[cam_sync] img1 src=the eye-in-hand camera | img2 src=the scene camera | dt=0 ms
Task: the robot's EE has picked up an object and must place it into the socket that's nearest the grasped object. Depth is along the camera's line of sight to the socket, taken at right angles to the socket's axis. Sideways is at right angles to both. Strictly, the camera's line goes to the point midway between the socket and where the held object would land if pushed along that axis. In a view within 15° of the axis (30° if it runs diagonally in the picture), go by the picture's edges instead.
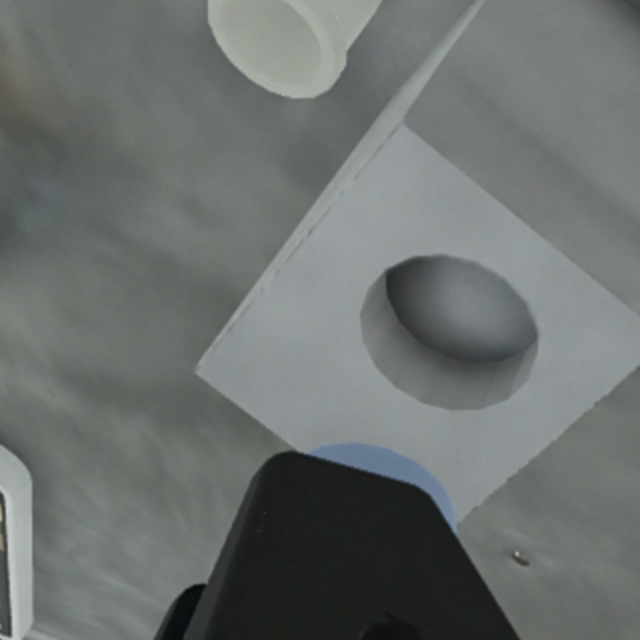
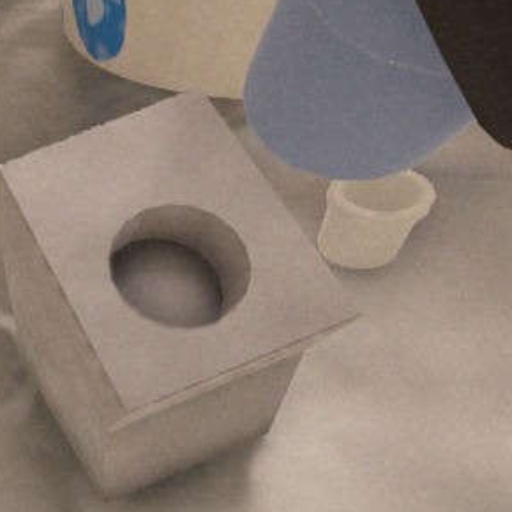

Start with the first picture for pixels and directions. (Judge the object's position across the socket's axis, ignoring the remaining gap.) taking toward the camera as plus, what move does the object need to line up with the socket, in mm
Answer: -4 mm
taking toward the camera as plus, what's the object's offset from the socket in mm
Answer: +4 mm
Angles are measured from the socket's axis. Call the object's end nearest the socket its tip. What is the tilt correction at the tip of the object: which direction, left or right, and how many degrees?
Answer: Right, 6°
